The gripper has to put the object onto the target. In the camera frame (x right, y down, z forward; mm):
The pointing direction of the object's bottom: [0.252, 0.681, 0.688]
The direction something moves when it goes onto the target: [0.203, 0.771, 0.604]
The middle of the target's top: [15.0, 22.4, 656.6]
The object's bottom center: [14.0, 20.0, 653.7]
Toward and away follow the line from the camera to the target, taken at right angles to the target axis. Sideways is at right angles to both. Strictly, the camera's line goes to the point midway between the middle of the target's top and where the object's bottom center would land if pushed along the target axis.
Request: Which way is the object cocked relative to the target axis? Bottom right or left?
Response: Right
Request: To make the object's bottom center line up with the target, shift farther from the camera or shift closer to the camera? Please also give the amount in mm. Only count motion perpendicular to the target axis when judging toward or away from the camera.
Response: 1 mm farther
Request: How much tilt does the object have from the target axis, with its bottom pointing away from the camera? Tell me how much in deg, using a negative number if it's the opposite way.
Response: 6.5
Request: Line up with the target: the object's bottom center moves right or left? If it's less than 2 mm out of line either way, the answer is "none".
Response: none
